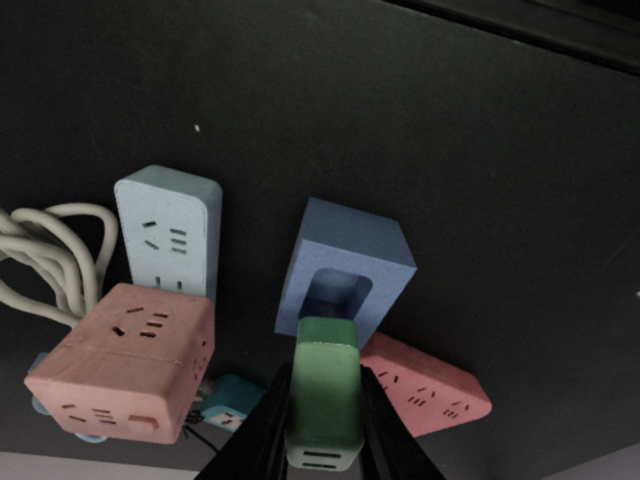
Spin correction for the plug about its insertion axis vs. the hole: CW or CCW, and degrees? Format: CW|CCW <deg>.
CW 13

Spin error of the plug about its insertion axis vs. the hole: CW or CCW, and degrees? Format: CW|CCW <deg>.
CCW 13

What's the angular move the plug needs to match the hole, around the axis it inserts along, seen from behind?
13 degrees clockwise

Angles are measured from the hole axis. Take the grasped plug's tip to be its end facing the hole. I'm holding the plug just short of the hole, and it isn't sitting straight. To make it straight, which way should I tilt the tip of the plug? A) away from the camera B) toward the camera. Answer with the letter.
A

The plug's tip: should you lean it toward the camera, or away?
away

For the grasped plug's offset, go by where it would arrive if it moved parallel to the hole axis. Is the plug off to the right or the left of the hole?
It's off to the left.

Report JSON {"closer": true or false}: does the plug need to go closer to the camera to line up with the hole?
{"closer": true}

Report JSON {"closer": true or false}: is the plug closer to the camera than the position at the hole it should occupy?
{"closer": false}

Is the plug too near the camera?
No

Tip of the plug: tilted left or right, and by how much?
Right by 2°

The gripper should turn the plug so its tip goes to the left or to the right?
So the tip goes to the left.
